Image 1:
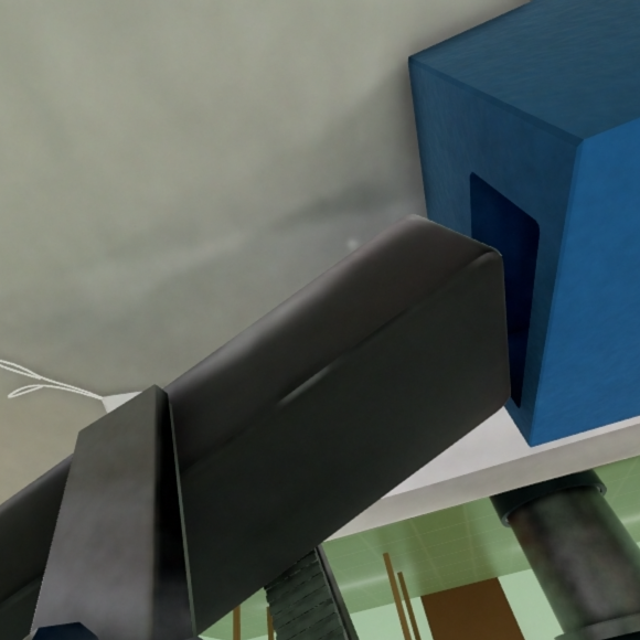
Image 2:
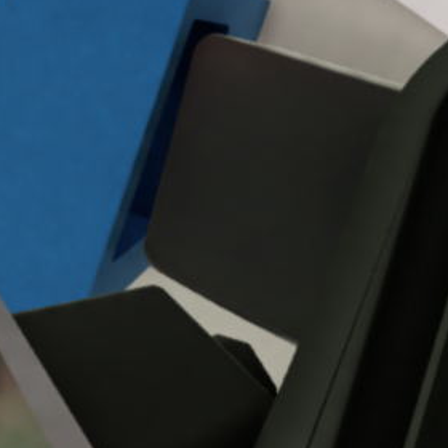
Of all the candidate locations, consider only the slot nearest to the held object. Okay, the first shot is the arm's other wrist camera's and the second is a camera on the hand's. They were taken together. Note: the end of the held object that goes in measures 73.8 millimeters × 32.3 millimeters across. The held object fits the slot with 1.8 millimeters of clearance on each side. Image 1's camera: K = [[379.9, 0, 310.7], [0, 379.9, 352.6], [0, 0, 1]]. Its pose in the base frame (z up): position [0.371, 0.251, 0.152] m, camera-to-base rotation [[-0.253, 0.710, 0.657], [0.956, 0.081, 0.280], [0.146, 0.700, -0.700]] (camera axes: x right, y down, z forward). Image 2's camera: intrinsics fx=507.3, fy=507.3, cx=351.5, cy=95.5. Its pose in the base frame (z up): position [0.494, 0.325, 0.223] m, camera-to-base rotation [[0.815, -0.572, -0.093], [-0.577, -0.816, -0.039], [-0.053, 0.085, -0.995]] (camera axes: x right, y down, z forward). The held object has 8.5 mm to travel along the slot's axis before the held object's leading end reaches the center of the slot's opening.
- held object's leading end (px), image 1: [471, 312]
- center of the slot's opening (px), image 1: [497, 303]
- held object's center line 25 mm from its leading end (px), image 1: [410, 357]
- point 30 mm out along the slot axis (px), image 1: [407, 334]
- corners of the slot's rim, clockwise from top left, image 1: [469, 165], [540, 224], [519, 410], [475, 343]
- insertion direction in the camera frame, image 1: [0.93, -0.33, -0.14]
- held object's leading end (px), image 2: [200, 143]
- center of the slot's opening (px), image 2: [175, 134]
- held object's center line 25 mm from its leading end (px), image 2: [264, 170]
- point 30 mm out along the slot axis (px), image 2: [261, 167]
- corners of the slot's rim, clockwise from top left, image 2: [193, 18], [230, 25], [161, 224], [110, 264]
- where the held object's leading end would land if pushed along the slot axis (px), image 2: [175, 134]
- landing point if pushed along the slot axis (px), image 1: [497, 303]
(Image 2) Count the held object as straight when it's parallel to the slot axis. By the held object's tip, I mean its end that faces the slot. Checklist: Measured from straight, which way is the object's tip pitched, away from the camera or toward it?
The tip is pitched 19° away from the camera.
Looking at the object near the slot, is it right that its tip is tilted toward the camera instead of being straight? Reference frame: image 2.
No
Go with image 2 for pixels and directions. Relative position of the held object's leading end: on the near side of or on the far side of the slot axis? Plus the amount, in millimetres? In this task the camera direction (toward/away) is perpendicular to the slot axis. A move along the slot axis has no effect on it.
near side, 0.2 mm
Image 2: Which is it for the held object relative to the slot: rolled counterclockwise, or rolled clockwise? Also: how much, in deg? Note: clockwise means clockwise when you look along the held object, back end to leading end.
0°
